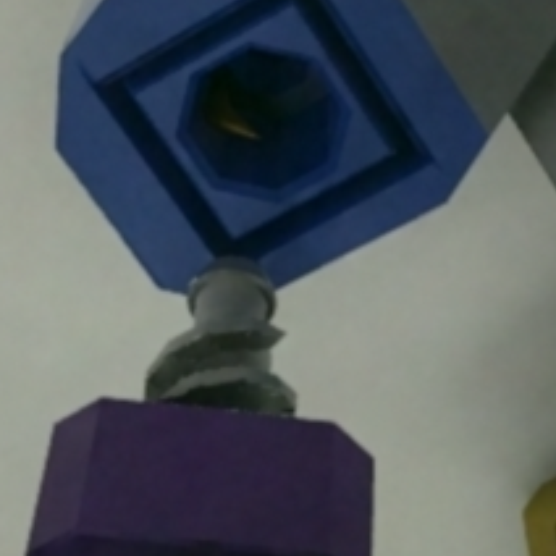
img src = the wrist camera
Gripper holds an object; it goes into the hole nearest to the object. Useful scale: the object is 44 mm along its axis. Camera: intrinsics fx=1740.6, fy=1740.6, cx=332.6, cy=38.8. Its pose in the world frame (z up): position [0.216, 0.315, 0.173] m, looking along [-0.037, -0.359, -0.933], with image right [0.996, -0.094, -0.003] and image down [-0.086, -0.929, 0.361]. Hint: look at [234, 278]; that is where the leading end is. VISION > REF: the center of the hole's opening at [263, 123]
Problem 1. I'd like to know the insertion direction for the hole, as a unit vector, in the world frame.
[0.00, 0.00, -1.00]

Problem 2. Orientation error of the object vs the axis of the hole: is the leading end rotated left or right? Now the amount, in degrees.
0 deg

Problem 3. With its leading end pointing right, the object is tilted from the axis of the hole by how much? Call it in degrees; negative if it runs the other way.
0

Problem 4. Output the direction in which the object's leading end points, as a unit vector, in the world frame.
[0.05, 0.23, -0.97]

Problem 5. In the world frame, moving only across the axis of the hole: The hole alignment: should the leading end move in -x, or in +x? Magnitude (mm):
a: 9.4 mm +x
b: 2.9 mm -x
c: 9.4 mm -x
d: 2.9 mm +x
d

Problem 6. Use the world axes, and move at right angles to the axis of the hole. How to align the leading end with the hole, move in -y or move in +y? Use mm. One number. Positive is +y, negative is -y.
9.2

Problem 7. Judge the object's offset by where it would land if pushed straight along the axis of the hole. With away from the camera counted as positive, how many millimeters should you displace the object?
-9.6 mm

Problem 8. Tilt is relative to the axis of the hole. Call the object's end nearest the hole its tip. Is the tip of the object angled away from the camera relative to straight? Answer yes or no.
no

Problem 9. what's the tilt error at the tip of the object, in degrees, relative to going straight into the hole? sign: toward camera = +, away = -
+14°

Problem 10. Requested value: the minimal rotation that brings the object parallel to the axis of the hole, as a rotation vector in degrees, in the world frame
[-13, 3, 0]

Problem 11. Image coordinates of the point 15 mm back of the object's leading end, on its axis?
[217, 421]

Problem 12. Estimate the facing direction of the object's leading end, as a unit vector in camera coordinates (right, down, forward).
[0.04, -0.57, 0.82]

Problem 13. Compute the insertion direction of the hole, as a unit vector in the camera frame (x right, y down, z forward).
[0.00, -0.36, 0.93]

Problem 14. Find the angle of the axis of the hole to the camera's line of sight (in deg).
24

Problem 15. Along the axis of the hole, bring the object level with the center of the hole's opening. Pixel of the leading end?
[240, 227]
